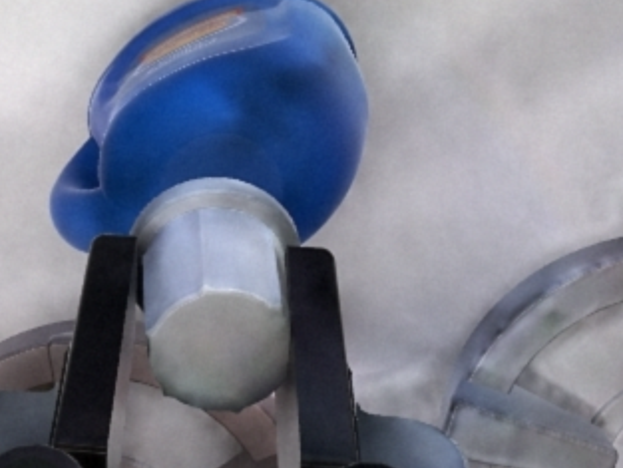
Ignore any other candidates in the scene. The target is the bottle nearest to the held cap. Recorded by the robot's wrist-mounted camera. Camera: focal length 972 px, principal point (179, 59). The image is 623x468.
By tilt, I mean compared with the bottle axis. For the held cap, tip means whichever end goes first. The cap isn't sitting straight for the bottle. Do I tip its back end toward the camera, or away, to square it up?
Toward

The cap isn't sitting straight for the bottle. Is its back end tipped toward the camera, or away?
Away

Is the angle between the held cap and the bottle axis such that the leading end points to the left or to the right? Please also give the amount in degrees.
6° left

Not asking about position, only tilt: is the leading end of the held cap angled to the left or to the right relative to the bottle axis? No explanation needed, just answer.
left

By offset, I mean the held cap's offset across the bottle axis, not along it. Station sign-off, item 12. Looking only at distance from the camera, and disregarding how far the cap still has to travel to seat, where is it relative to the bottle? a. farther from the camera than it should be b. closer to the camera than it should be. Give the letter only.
b

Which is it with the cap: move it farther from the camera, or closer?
Move it farther from the camera, 2 mm.
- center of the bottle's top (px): (219, 192)
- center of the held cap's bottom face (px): (213, 252)
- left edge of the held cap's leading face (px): (126, 248)
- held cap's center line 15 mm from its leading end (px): (218, 312)
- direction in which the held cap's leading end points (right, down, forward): [-0.02, -0.36, 0.93]
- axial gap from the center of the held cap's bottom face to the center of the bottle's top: 33 mm
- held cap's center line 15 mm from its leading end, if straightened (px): (209, 295)
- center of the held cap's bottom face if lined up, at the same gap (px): (213, 263)
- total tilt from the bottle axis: 11°
